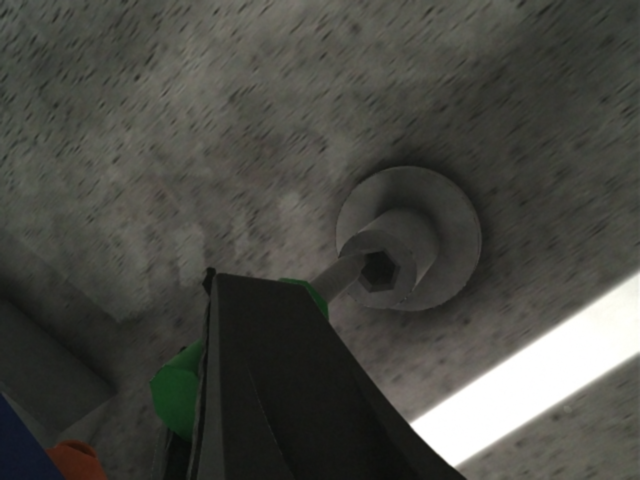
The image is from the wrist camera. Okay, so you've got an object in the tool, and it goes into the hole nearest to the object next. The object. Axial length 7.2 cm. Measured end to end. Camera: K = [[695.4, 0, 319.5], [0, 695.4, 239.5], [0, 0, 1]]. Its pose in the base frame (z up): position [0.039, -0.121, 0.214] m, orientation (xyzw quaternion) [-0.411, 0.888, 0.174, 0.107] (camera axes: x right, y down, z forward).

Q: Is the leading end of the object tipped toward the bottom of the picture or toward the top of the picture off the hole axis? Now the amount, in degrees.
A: up, 9 degrees

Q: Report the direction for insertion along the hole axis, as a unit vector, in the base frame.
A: [0.00, 0.00, -1.00]

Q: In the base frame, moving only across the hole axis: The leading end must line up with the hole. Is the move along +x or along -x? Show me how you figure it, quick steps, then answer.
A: Move right ≈ 3.4 mm, along [-0.68, -0.74, 0.00]
Move toward the bottom of the picture ≈ 3.9 mm, along [-0.74, 0.68, 0.00]
x: 3.4 × -0.68 + 3.9 × -0.74 = -5.2 mm
So: -x

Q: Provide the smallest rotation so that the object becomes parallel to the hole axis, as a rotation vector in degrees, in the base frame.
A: [13, 0, 0]

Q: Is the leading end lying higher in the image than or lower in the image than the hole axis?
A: higher

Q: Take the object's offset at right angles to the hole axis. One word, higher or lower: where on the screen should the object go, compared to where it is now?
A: lower

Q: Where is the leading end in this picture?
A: (359, 258)

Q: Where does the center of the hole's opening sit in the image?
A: (376, 270)

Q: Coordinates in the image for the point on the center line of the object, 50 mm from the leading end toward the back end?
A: (253, 348)

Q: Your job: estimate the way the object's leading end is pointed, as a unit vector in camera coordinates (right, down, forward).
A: [0.48, -0.35, 0.80]

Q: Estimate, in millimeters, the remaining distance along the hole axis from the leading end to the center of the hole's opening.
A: 4.2 mm

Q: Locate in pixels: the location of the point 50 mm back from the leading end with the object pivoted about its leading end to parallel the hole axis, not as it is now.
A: (288, 321)

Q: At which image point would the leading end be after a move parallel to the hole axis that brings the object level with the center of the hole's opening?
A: (364, 254)

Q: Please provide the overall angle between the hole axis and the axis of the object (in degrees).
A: 13 degrees
